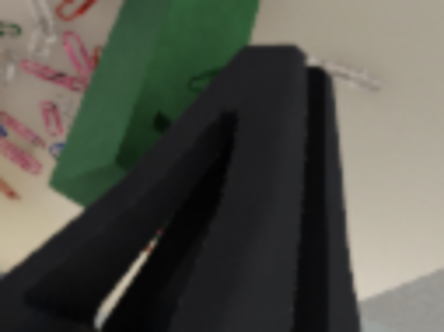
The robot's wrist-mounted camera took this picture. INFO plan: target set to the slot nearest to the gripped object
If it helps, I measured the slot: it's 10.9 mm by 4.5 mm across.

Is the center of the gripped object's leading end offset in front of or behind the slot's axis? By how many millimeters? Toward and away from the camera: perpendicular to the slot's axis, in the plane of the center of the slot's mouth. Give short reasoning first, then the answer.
Leading end at (192, 89), slot at (172, 131)
Gap along the axis ≈ 10.8 mm
Pushed straight in, it lands at (159, 102)
Its miss has a component of 1.2 px toward the viewer
Scale that way ≈ 3.33 px/mm
Offset = 1.2 / 3.33 = 0.4 mm
=> in front, 0.4 mm
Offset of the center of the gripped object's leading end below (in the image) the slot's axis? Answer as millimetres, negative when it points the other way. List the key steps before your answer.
Leading end at (192, 89), slot at (172, 131)
Gap along the axis ≈ 10.8 mm
Pushed straight in, it lands at (159, 102)
Its miss has a component of 31.4 px toward the top of the picture
Scale that way ≈ 4.53 px/mm
Offset = 31.4 / 4.53 = 6.9 mm
=> -6.9
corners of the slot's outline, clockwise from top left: (157, 110), (192, 135), (187, 152), (151, 127)
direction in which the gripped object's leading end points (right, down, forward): [-0.70, 0.22, 0.68]
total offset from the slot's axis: 6.9 mm
